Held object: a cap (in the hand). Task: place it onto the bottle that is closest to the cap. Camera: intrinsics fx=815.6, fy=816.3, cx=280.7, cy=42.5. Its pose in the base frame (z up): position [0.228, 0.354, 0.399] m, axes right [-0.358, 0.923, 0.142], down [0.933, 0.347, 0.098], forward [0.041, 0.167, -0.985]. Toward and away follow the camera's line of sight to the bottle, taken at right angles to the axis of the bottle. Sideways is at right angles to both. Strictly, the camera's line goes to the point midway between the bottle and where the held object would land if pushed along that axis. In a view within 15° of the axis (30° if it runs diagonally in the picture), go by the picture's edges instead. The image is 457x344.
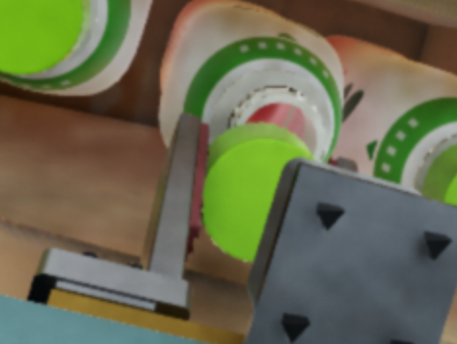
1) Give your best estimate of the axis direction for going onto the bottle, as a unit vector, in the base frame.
[0.00, 0.00, -1.00]
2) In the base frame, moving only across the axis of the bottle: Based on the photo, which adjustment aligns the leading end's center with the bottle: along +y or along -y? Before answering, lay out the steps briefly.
Move right ≈ 10.2 mm, along [-0.74, 0.67, 0.00]
Move farther from the camera ≈ -4.4 mm, along [0.67, 0.74, 0.00]
y: 10.2 × 0.67 + -4.4 × 0.74 = 3.6 mm
Answer: +y
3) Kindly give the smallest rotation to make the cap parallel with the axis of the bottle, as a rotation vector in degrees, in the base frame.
[0, 0, 0]
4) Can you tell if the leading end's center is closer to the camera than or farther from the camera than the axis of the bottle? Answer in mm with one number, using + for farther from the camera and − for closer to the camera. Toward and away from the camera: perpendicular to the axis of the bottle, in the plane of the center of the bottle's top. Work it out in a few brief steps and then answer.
Leading end at (256, 183), bottle at (279, 140)
Gap along the axis ≈ 9.9 mm
Pushed straight on, it lands at (252, 173)
Its miss has a component of 15.9 px farther from the camera
Scale that way ≈ 3.66 px/mm
Offset = 15.9 / 3.66 = 4.3 mm
Answer: 4.3
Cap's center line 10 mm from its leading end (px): (261, 194)
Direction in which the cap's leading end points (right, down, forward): [-0.14, -0.10, 0.99]
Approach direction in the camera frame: [-0.14, -0.10, 0.99]
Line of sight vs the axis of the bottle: 15 degrees
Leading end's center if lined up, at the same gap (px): (284, 149)
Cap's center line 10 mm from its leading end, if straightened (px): (261, 194)
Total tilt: 0 degrees
